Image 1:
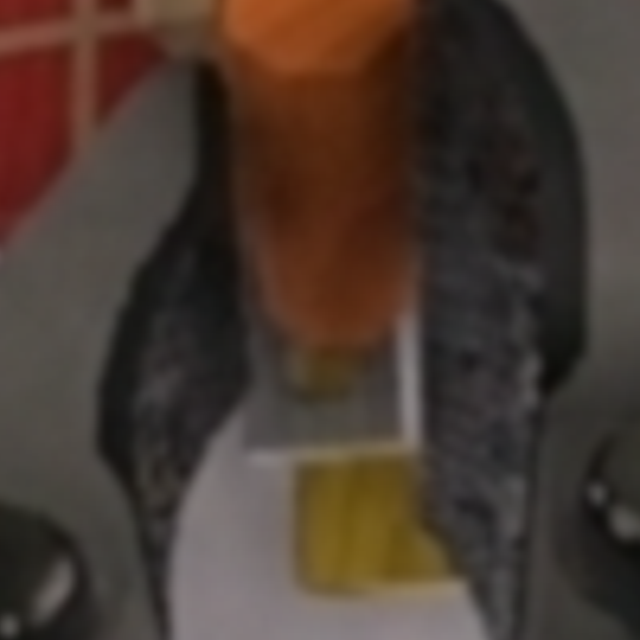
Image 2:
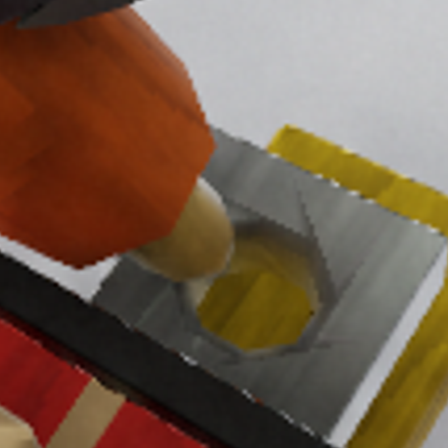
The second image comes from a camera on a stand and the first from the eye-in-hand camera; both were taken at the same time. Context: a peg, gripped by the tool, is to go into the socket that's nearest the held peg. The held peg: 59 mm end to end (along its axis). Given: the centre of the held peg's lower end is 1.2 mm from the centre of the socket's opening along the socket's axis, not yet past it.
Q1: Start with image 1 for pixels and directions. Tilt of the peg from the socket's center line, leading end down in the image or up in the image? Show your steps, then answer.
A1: Leading end at (346, 349)
50 mm back along its center line: (320, 61)
If it were straight, that would be at (132, 210)
The difference has a component of 141.1 px up in the image
At about 13.93 px/mm, that's 141.1 / 13.93 = 10.1 mm
Its rear end leans asin(10.1 / 50) = 12° that way, so its leading end points down in the image
Answer: down

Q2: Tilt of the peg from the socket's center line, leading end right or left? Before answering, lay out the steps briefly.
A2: Leading end at (346, 349)
50 mm back along its center line: (320, 61)
If it were straight, that would be at (132, 210)
The difference has a component of 174.9 px right
At about 13.84 px/mm, that's 174.9 / 13.84 = 12.6 mm
Its rear end leans asin(12.6 / 50) = 15° that way, so its leading end points left
Answer: left
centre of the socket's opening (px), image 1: (319, 355)
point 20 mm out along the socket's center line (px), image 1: (247, 311)
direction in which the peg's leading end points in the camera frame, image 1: [0.08, 0.50, 0.86]
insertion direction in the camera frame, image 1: [0.34, 0.30, 0.89]
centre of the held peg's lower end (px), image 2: (206, 254)
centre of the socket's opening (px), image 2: (252, 286)
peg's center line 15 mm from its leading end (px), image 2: (100, 159)
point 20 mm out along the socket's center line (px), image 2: (238, 134)
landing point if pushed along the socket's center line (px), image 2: (207, 262)
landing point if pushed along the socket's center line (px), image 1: (350, 351)
